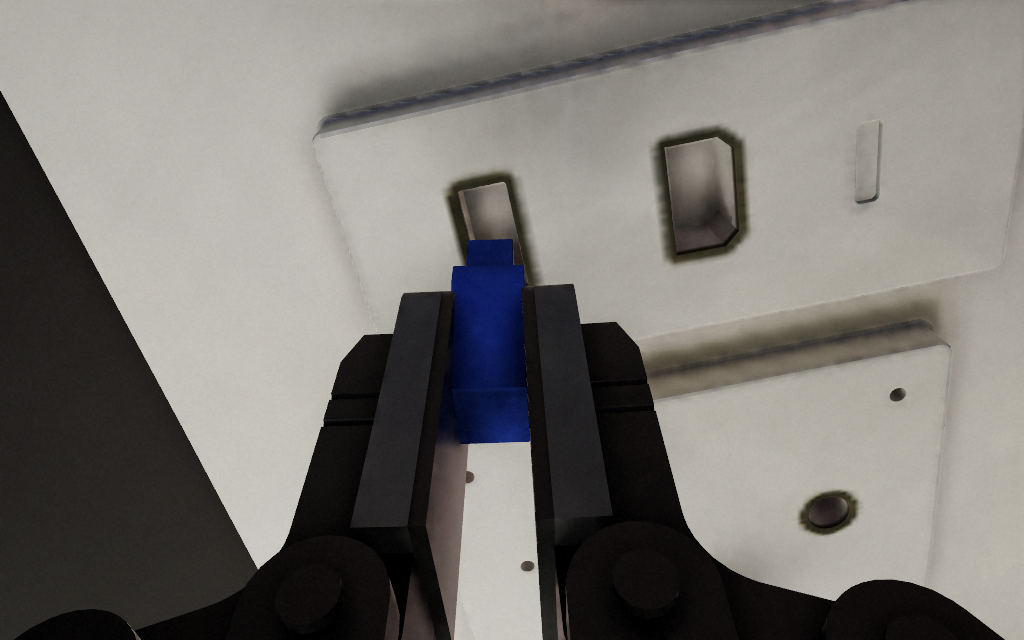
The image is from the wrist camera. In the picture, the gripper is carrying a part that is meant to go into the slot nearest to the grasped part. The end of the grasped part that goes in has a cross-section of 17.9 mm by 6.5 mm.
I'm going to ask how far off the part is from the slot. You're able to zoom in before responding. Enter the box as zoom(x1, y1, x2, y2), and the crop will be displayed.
zoom(250, 160, 620, 530)
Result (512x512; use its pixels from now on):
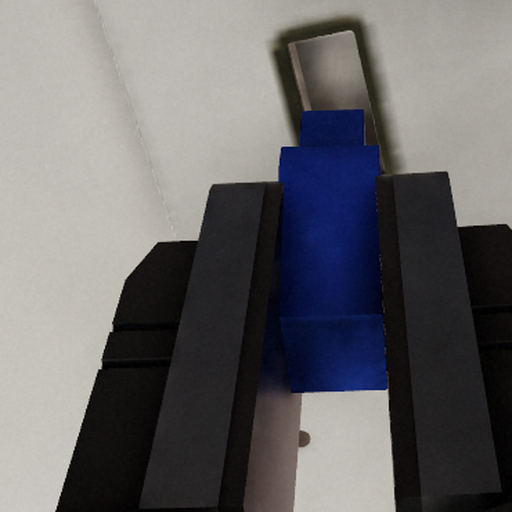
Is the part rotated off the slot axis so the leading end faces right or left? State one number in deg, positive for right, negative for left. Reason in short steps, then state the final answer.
Leading end at (339, 179)
20 mm back along its center line: (336, 307)
If it were straight, that would be at (343, 275)
The difference has a component of 8.3 px left
At about 11.05 px/mm, that's 8.3 / 11.05 = 0.8 mm
Its rear end leans asin(0.8 / 20) = 2° that way, so its leading end points right
Answer: 2
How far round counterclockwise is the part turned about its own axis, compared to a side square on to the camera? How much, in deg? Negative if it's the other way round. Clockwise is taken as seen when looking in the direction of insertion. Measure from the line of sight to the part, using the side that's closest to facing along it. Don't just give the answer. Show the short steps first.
Across its leading end, its midline runs from (309, 181) to (368, 178)
Square to the camera, that would run from (309, 178) to (368, 180)
So it's rolled about 6° counterclockwise
Answer: 6
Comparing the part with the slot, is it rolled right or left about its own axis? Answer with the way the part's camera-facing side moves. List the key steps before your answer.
Across its leading end, its midline runs from (309, 181) to (368, 178)
Matched to the slot, that would run from (310, 184) to (368, 174)
So it's rolled about 8° right
Answer: Right
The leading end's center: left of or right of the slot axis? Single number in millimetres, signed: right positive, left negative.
-0.2
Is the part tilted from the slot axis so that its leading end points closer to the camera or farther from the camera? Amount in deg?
Closer, 10°
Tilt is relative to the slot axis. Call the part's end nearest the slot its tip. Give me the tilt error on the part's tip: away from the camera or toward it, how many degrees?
Toward the camera, 10°
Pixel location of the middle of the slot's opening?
(338, 111)
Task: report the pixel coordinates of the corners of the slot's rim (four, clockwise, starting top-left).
(287, 45), (355, 31), (385, 173), (321, 186)
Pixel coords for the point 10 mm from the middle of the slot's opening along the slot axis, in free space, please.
(339, 142)
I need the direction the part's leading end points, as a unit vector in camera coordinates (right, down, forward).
[-0.01, -0.62, 0.79]
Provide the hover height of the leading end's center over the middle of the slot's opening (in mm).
20.4 mm
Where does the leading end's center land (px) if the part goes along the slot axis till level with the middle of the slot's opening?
(336, 111)
